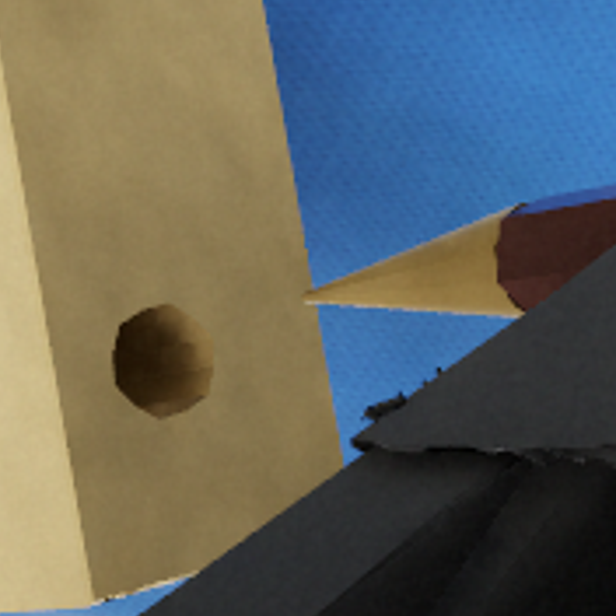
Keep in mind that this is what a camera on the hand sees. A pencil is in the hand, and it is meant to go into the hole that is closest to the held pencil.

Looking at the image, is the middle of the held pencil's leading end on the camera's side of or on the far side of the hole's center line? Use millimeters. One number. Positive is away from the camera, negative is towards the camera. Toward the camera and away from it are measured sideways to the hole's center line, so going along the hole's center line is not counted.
-1.4
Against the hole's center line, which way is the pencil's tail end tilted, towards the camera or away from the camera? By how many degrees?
1° away
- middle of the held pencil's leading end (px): (305, 297)
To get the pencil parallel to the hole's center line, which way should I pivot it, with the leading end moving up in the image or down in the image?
down
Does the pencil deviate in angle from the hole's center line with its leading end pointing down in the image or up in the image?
up
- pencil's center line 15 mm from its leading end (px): (475, 269)
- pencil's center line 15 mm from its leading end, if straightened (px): (469, 262)
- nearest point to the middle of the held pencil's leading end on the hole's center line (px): (330, 328)
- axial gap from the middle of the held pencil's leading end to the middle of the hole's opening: 17.9 mm
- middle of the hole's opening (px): (164, 360)
